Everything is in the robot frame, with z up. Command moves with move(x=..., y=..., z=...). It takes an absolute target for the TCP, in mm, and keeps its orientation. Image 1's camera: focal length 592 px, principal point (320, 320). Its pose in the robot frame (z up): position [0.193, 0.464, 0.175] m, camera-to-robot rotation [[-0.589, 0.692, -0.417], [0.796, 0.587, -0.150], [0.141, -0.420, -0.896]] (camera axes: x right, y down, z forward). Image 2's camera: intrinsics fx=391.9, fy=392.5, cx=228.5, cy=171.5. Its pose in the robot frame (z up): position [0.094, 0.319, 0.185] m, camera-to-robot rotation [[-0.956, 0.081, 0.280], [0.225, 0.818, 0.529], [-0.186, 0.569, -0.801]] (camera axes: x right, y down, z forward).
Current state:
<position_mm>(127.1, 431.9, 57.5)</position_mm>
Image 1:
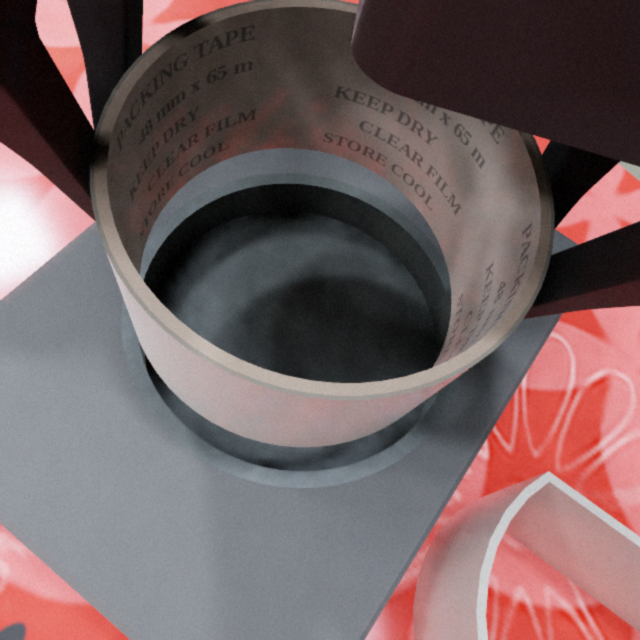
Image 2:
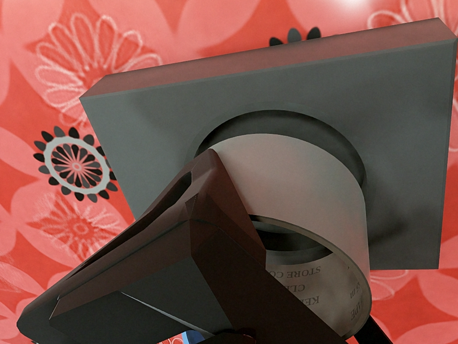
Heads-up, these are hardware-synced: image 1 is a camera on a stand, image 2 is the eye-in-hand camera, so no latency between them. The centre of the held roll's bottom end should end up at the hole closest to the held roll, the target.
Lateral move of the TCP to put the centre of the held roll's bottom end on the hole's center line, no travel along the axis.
move(x=126.4, y=433.5, z=57.5)
